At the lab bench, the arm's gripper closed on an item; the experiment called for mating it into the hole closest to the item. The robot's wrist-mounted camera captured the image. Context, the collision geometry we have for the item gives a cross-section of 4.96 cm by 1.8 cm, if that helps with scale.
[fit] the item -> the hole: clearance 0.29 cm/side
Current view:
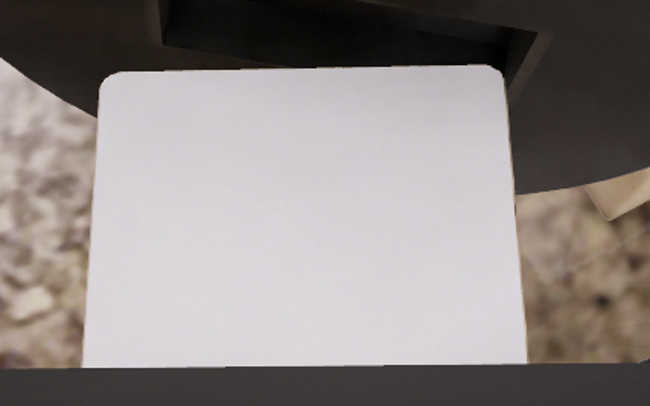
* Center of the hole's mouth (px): (338, 39)
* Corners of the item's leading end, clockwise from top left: (102, 71), (502, 63), (483, 137), (125, 143)
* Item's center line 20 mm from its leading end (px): (303, 245)
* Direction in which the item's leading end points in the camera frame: [0.00, -0.93, 0.37]
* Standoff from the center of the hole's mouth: 21 mm
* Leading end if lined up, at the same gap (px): (316, 169)

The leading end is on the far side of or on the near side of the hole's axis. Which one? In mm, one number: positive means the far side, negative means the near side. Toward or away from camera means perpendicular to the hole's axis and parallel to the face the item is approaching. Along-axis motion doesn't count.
-21

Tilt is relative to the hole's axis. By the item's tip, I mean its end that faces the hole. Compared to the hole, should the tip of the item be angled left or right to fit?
Right.

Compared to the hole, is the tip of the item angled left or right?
Left.

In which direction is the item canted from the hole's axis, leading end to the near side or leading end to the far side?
Far side

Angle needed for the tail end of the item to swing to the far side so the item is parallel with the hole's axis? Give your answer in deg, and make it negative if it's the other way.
7

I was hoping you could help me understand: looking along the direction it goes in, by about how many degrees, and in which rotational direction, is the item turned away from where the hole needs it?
5° counterclockwise

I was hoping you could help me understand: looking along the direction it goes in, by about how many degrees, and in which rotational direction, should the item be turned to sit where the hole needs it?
5° clockwise

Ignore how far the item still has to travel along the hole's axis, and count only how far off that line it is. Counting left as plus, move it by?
-3 mm
